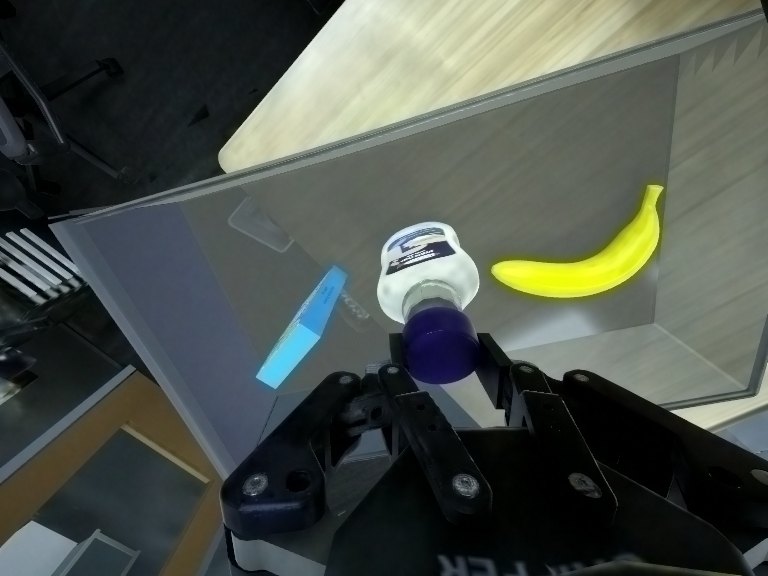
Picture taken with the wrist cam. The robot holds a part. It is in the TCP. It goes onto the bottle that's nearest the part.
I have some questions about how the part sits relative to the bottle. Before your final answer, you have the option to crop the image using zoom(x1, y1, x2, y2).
zoom(370, 270, 490, 390)
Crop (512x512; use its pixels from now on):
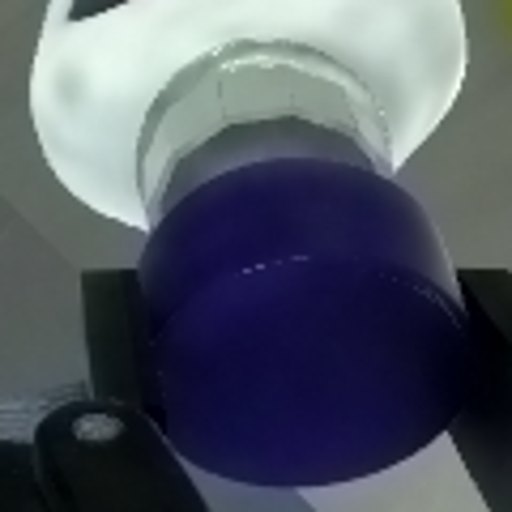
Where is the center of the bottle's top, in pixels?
(273, 221)
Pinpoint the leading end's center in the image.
(285, 279)
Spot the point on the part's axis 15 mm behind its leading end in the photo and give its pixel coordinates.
(304, 368)
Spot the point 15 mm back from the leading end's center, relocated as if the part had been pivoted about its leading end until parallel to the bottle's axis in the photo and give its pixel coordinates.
(301, 349)
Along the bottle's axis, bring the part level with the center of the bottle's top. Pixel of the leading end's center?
(270, 209)
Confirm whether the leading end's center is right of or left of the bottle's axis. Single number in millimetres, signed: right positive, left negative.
-0.1
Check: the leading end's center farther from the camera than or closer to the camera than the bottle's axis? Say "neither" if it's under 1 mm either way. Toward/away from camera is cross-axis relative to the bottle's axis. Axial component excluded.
closer
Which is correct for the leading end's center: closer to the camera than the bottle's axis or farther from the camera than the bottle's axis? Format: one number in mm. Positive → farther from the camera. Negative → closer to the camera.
-2.0
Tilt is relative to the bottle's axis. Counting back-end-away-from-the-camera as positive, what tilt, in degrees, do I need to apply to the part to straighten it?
-11 degrees
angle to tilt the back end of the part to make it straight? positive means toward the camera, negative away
+11°
